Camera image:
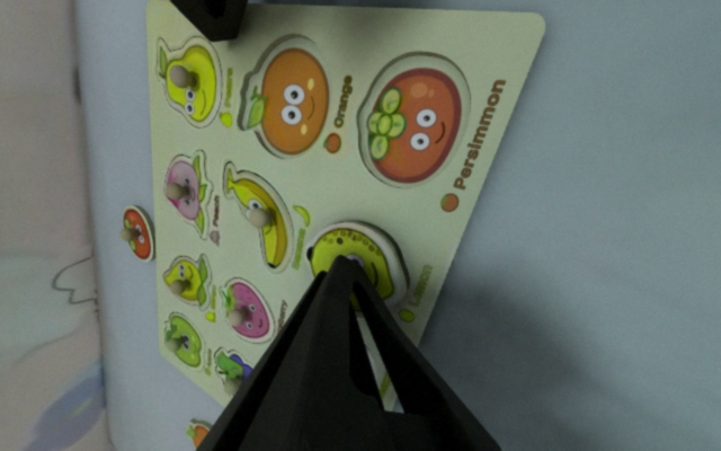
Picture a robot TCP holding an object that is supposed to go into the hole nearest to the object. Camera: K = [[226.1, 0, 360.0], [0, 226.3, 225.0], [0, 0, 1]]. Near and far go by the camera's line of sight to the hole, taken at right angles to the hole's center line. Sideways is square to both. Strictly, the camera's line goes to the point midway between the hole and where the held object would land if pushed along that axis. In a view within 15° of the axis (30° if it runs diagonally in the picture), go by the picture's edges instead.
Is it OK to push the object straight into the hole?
No. Swing the object's tail end 4 deg toward the bottom of the picture, pivoting on its leading end. Then push it straight in.

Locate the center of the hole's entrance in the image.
[356, 265]

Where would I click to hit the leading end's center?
[353, 268]

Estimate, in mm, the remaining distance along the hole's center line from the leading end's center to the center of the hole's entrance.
4.4 mm

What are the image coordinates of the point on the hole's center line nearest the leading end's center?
[353, 268]

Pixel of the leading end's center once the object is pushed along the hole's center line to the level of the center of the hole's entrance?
[356, 265]
